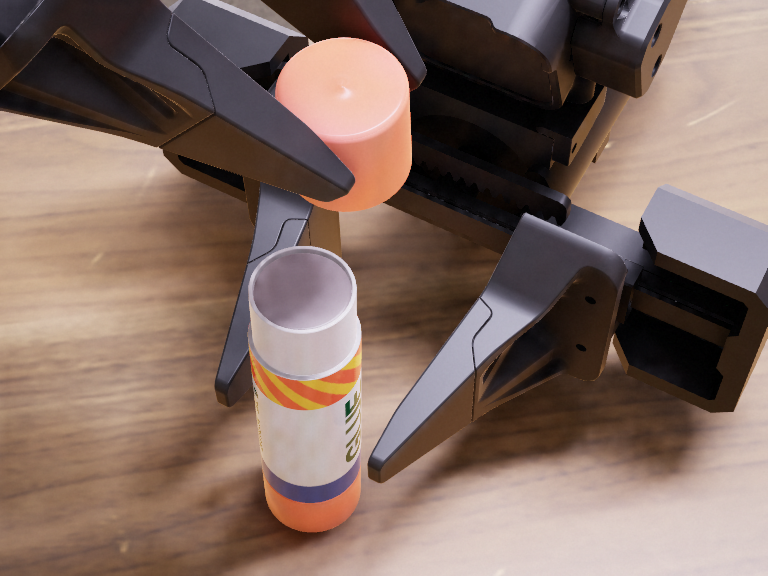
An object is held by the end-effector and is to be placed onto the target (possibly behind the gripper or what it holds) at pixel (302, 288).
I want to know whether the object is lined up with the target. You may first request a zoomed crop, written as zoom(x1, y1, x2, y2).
zoom(160, 0, 520, 360)
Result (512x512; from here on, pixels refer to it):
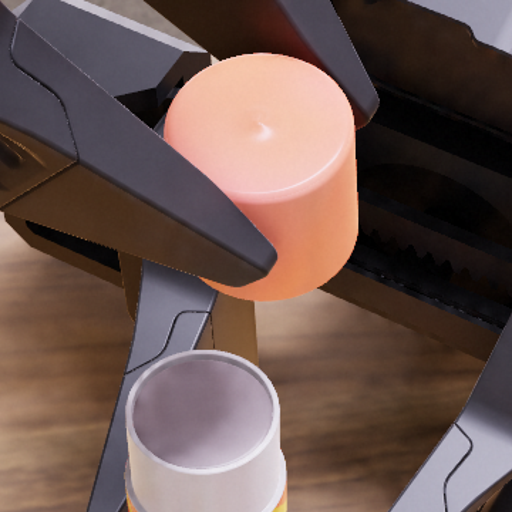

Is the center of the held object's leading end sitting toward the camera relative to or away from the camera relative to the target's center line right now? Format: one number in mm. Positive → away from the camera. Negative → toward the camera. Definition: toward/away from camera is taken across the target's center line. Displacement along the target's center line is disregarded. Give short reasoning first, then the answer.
Bottom at (267, 226), target at (202, 410)
Gap along the axis ≈ 30.3 mm
Pushed straight on, it lands at (268, 349)
Its miss has a component of 58.8 px away from the camera
Scale that way ≈ 4.97 px/mm
Offset = 58.8 / 4.97 = 11.8 mm
Answer: +11.8

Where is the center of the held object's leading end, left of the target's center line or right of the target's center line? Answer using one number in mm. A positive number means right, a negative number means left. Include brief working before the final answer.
Bottom at (267, 226), target at (202, 410)
Gap along the axis ≈ 30.3 mm
Pushed straight on, it lands at (268, 349)
Its miss has a component of 68.1 px right
Scale that way ≈ 6.22 px/mm
Offset = 68.1 / 6.22 = 10.9 mm
Answer: +10.9

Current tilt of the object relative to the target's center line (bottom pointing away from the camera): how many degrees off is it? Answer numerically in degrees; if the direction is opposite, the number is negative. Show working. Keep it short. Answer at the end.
If it were straight, the object would be seen about 41° from end-on
It's seen about 36° from end-on
Its top leans 41 - 36 = 5° toward the camera, so its bottom points away from the camera
Answer: +5

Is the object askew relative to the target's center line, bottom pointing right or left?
Right

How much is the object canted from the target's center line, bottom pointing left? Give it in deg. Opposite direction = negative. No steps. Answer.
-3
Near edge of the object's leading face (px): (271, 301)
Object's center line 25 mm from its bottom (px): (258, 122)
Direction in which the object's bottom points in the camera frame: [0.03, 0.51, 0.86]
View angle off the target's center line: 36°
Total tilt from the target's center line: 6°
